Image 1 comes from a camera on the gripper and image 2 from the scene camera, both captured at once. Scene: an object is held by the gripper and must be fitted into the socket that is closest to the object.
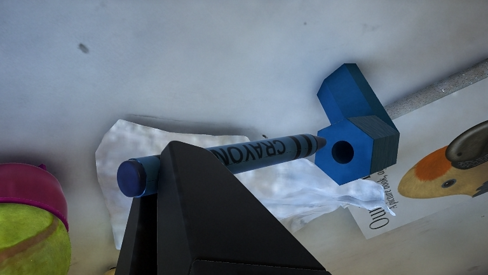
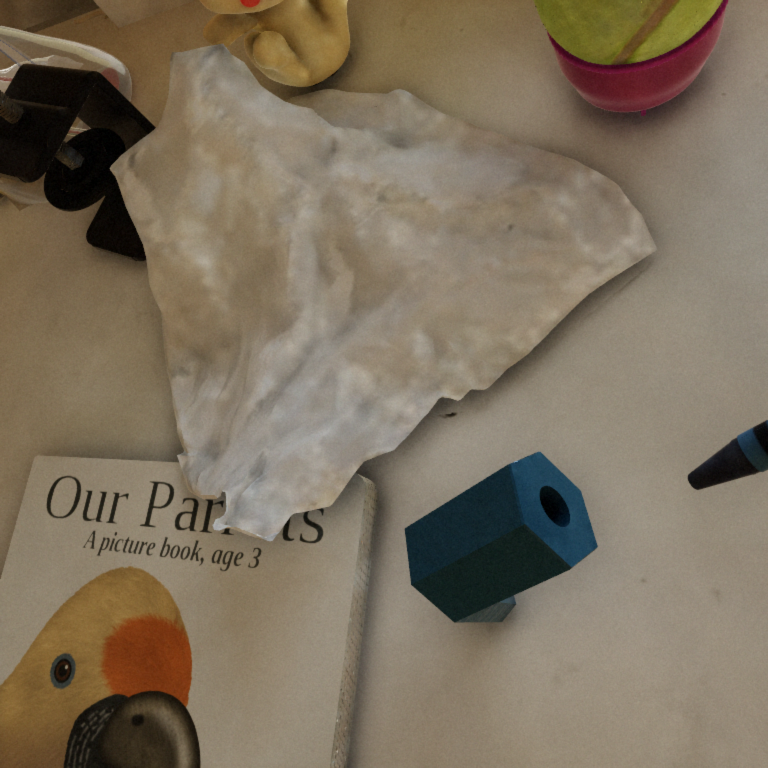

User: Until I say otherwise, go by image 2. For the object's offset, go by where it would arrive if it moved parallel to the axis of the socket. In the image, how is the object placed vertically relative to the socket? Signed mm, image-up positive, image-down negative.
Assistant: -8.5 mm
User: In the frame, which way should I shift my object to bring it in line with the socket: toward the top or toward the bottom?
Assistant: top
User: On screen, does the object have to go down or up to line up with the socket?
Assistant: Up
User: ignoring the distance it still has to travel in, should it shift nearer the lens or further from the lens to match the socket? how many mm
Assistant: nearer the lens, 0.8 mm
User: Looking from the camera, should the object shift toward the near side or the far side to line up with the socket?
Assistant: Near side
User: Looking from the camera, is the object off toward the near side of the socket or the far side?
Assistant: Far side
